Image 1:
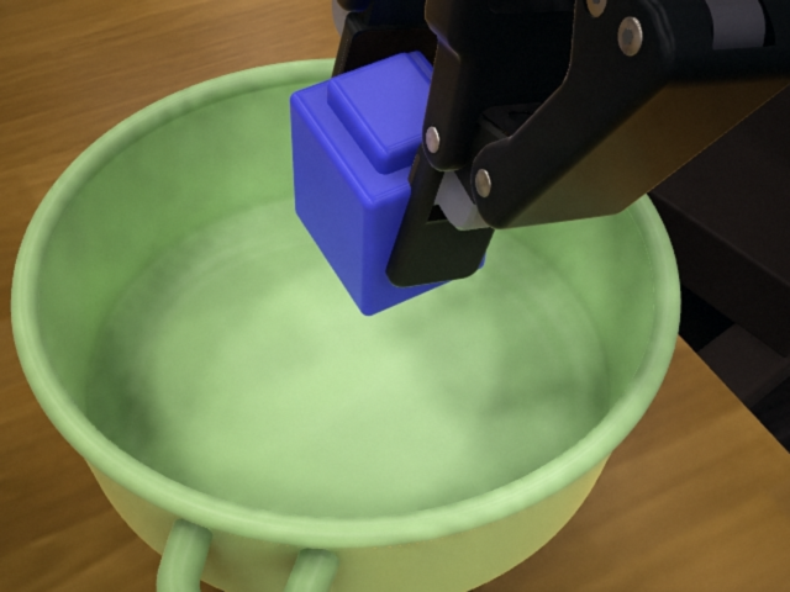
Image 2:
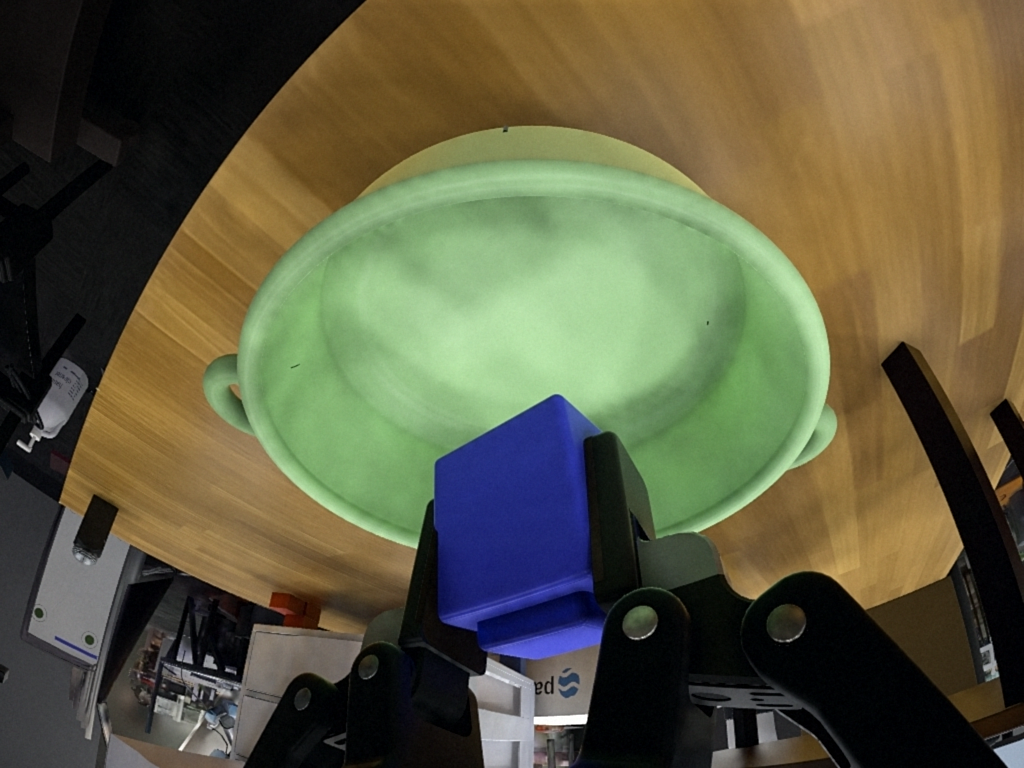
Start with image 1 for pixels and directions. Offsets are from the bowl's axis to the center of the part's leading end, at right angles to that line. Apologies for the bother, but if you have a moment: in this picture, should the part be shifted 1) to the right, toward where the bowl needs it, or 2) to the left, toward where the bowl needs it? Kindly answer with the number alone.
2
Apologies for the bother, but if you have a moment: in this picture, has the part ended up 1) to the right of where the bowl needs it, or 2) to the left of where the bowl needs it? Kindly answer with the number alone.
1
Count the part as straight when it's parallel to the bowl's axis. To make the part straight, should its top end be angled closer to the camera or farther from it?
It should be angled farther from the camera.
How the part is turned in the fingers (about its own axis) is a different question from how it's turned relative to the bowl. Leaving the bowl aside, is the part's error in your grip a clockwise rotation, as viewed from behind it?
No
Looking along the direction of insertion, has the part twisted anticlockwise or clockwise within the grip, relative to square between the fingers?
anticlockwise
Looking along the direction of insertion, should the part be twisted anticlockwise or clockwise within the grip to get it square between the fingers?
clockwise
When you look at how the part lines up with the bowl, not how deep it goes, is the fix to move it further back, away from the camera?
Yes
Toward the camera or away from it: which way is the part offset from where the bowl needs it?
Toward
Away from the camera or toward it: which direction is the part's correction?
Away from the camera.
